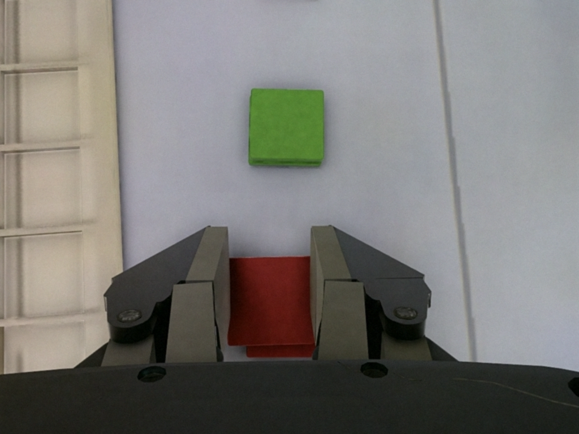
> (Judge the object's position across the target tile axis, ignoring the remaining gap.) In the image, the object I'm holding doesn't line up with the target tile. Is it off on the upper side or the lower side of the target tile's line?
upper

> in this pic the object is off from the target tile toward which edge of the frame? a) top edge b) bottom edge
a

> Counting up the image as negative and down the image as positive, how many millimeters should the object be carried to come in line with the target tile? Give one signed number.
+5.6 mm

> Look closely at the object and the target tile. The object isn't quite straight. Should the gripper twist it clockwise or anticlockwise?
clockwise

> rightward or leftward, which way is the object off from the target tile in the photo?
leftward

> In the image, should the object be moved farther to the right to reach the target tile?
Yes

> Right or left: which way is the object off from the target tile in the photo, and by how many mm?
Left, 5.0 mm
